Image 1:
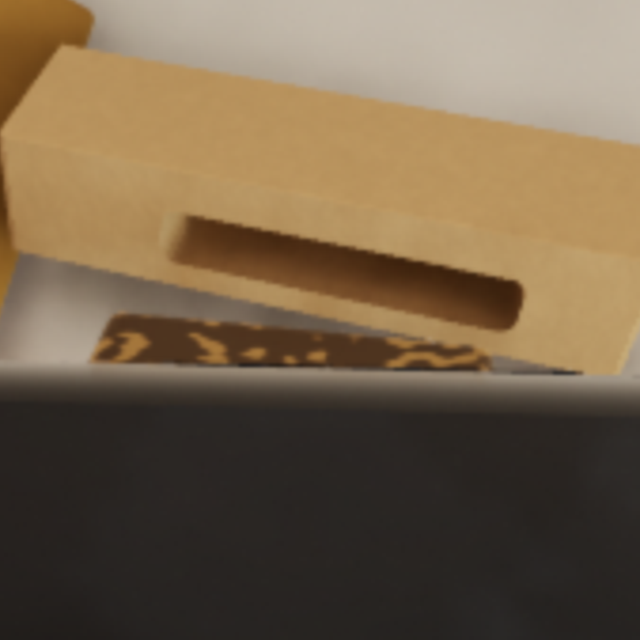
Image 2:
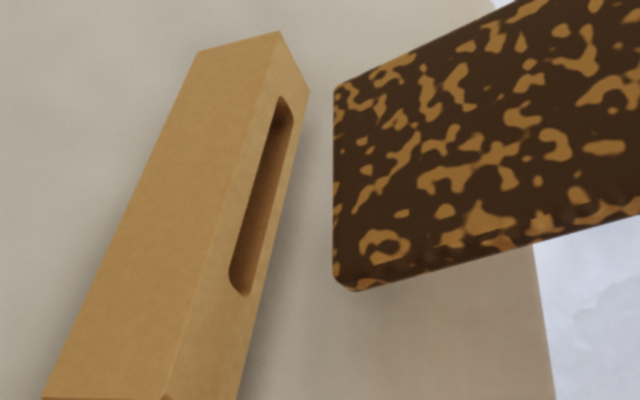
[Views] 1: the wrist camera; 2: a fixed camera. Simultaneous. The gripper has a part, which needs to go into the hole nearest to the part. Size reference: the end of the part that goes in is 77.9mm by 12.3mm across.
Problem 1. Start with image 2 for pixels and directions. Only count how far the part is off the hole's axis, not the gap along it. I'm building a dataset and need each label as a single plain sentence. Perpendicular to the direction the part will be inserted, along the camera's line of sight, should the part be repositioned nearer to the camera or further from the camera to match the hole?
It should be repositioned further from the camera.

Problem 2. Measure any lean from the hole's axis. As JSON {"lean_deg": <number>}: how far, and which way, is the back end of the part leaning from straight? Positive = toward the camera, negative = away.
{"lean_deg": 4}

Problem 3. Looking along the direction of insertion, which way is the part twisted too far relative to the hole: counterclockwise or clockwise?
counterclockwise

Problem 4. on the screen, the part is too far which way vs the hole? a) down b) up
a

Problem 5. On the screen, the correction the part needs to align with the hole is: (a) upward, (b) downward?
(a) upward

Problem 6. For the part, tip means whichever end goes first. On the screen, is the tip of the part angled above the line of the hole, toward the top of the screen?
No

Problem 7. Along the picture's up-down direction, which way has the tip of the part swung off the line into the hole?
Downward

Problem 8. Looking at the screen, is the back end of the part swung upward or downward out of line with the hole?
upward
